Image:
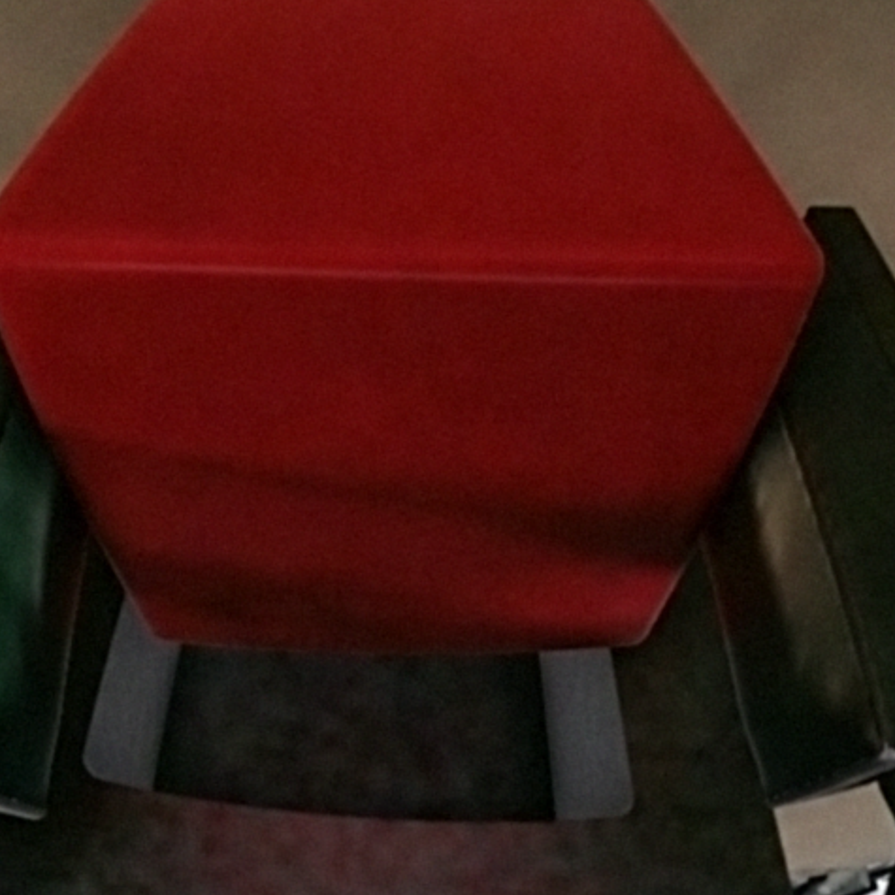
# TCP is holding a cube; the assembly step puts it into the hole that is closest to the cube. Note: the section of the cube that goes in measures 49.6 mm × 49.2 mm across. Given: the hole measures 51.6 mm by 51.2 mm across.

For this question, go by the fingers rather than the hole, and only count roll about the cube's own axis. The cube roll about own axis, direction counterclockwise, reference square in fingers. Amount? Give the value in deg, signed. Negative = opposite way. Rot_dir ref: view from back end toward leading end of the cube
-0.9
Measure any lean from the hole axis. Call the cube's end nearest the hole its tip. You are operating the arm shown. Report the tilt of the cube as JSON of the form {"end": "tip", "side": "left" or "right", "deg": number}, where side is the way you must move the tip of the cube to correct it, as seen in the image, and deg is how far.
{"end": "tip", "side": "left", "deg": 4.4}
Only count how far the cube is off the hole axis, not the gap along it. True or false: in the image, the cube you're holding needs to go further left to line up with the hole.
True
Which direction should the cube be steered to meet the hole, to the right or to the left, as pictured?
It should be steered to the left.
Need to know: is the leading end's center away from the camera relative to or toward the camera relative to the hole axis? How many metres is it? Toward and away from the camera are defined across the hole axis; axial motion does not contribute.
away, 0.014 m
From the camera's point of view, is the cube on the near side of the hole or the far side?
The far side.
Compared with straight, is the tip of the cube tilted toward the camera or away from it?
The tip is tilted 4.8° away from the camera.
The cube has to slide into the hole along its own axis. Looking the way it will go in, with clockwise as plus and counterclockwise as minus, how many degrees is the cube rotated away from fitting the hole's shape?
-1.8°
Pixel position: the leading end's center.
[397, 463]
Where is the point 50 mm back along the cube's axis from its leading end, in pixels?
[401, 47]
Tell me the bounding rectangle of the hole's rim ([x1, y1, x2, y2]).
[78, 399, 636, 815]
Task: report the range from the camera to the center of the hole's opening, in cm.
8.7 cm
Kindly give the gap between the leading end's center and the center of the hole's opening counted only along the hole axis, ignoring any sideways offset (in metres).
0.005 m
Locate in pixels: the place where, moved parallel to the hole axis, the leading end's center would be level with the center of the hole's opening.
[394, 490]
